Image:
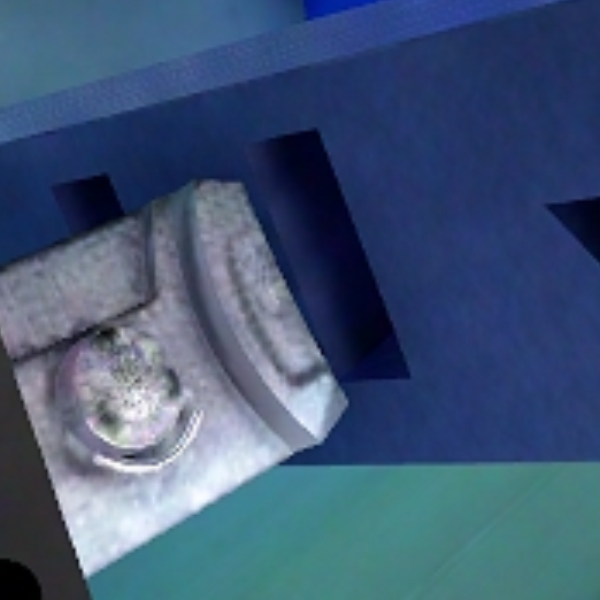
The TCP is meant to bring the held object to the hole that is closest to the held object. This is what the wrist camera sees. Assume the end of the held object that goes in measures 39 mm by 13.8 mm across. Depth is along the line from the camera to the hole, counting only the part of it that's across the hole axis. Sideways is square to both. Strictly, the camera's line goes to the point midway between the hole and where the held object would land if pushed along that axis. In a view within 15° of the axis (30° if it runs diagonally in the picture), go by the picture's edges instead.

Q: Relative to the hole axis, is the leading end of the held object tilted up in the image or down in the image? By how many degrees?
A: Down, 9°
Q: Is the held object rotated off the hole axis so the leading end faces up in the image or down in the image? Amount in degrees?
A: Down, 9°
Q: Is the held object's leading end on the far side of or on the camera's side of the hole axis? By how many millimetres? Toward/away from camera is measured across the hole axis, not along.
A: 0 mm
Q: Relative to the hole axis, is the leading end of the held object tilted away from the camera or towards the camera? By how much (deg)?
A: Towards, 5°
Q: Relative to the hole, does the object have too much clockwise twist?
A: No.
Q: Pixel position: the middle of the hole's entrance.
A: (327,261)
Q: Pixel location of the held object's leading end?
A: (267,305)
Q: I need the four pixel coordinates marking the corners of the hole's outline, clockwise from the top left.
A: (242,144), (317,128), (412,377), (336,382)
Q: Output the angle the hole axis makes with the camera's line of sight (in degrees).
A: 44°
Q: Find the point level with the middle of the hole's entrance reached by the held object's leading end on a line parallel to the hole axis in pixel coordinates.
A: (326,261)
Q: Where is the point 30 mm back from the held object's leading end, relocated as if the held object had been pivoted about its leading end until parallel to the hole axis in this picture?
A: (128,412)
